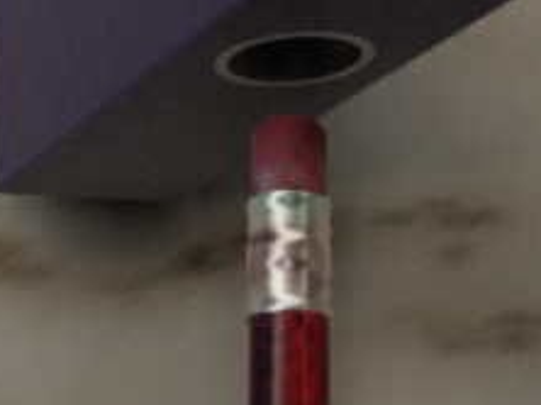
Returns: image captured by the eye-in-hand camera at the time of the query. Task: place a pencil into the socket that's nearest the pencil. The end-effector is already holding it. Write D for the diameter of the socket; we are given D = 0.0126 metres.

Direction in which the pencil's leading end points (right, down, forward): [-0.01, -0.91, 0.41]
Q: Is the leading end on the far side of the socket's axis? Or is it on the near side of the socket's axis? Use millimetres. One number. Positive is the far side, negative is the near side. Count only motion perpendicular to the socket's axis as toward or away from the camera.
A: +8
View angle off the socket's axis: 71 degrees
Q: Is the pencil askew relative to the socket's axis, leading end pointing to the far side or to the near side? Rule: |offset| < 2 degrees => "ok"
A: Far side
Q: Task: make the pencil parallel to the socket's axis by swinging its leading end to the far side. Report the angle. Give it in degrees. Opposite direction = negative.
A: -5
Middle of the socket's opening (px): [294, 60]
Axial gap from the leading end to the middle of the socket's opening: 4 mm
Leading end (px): [289, 125]
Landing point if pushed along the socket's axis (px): [286, 87]
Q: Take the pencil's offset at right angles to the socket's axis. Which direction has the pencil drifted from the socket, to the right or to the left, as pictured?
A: It has drifted to the left.
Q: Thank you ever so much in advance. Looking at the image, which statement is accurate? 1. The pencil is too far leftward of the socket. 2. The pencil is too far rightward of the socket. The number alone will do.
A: 1
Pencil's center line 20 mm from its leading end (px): [289, 327]
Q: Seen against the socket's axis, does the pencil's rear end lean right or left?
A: Left
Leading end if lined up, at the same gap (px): [298, 99]
